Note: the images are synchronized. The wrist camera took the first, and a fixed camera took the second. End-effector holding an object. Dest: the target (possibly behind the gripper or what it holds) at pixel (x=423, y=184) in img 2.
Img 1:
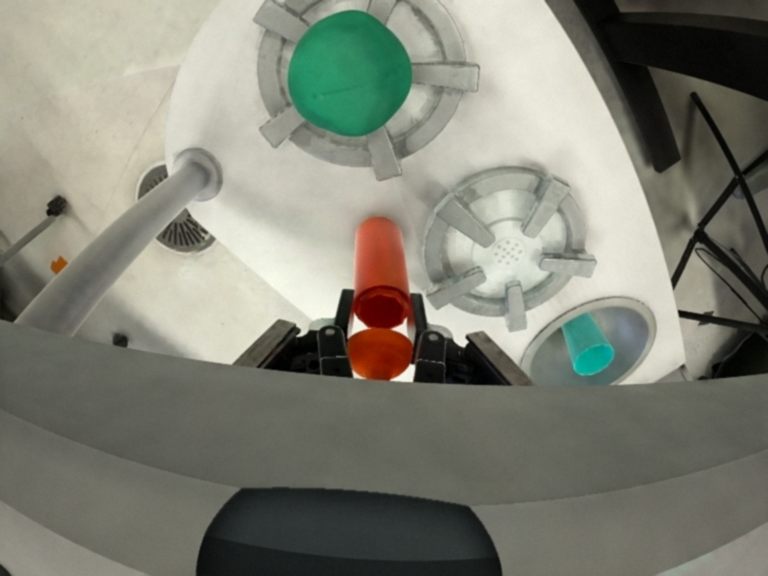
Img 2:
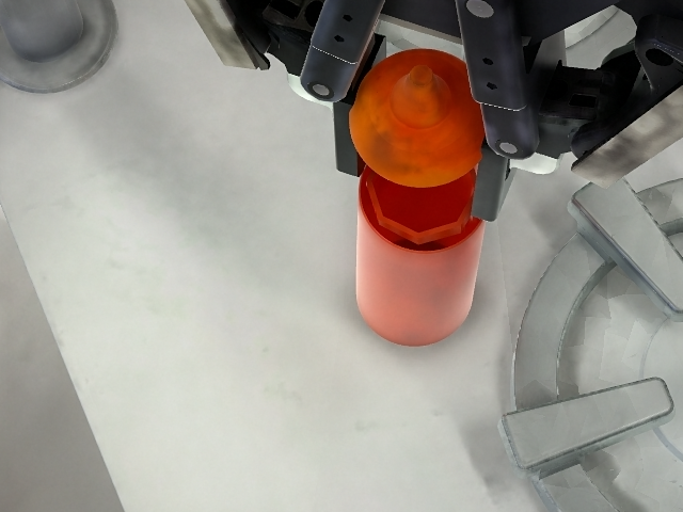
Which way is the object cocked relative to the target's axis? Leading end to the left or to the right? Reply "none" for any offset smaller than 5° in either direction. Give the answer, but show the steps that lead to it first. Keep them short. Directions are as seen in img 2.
Leading end at [422, 119]
20 mm back along its center line: [418, 88]
If it were straight, that would be at [419, 82]
The difference has a component of 2.0 px to the left
At about 4.32 px/mm, that's 2.0 / 4.32 = 0.5 mm
Its tail end leans asin(0.5 / 20) = 1° that way, so its leading end points to the right
Answer: none

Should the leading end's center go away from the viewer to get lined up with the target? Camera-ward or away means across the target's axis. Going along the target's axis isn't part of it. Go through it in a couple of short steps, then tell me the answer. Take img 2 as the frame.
Img 2: leading end at [422, 119], target at [423, 184]
Img 1: leading end at [379, 350], target at [381, 312]
Let g be the gap along the axis, d the offset away from img 2's camera, and s the offset to the right in img 2
s ≈ 0.9 mm
In img 2 it looks 15.8 mm out along the axis: 0.4 g + 0.92 d = 15.8
In img 1 it looks 19.2 mm out along the axis: 0.66 g - 0.7 d - 0.29 s = 19.2
Solving: g = 32.6 mm, d = 3.0 mm
Answer: no

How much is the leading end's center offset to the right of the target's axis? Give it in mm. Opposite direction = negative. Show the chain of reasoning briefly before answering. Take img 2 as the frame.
Leading end at [422, 119], target at [423, 184]
Gap along the axis ≈ 32.8 mm
Pushed straight on, it lands at [426, 173]
Its miss has a component of 3.4 px to the right
Scale that way ≈ 3.88 px/mm
Offset = 3.4 / 3.88 = 0.9 mm
Answer: 0.9

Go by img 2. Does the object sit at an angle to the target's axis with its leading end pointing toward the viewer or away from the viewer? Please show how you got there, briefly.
If it were straight, the object would be seen about 25° from end-on
It's seen about 21° from end-on
Its tail end leans 25 - 21 = 4° toward the viewer, so its leading end points away from the viewer
Answer: away

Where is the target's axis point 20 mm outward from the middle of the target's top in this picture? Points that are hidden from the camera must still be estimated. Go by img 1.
[380, 337]

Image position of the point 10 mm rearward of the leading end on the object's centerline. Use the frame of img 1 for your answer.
[378, 366]

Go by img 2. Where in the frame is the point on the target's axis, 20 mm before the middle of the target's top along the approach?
[421, 152]

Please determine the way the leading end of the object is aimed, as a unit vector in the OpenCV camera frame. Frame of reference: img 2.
[0.09, 0.29, 0.95]

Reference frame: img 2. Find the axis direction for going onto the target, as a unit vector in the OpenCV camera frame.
[0.07, 0.36, 0.93]

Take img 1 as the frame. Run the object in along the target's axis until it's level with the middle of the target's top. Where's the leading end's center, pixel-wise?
[381, 308]
